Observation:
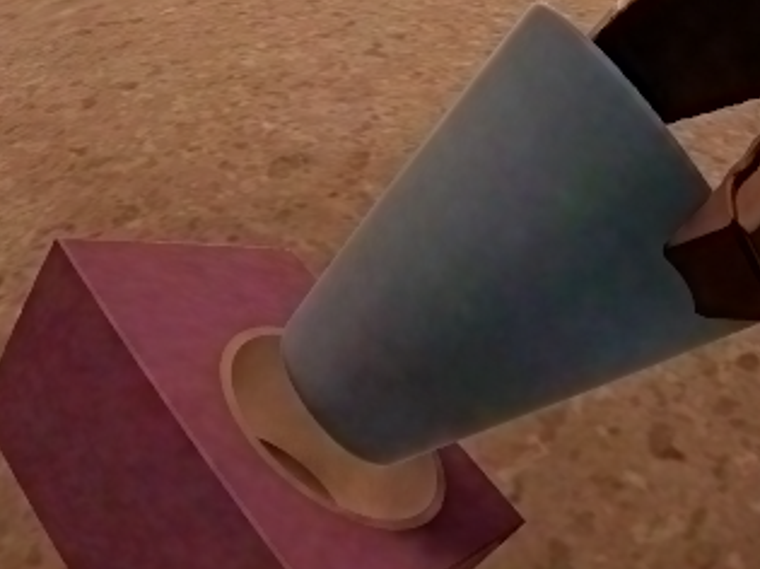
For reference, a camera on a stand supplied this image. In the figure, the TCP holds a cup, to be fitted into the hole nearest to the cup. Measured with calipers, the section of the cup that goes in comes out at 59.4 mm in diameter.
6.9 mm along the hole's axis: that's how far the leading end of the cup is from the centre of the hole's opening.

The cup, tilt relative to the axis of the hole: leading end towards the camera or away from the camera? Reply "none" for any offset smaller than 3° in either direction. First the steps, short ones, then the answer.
If it were straight, the cup would be seen about 61° from end-on
It's seen about 66° from end-on
Its back end leans 66 - 61 = 5° away from the camera, so its leading end points towards the camera
Answer: Towards
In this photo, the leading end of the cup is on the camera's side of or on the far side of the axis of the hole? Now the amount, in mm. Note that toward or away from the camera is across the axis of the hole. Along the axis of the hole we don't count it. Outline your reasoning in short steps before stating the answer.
Leading end at (338, 395), hole at (339, 420)
Gap along the axis ≈ 6.9 mm
Pushed straight in, it lands at (323, 414)
Its miss has a component of 5.1 px towards the camera
Scale that way ≈ 2.07 px/mm
Offset = 5.1 / 2.07 = 2.5 mm
Answer: Camera's side, 2.5 mm
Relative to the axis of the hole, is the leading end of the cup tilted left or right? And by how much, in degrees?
Left, 12°
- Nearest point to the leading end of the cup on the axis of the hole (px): (354, 401)
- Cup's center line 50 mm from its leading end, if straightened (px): (468, 238)
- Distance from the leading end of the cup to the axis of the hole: 4.6 mm
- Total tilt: 13°
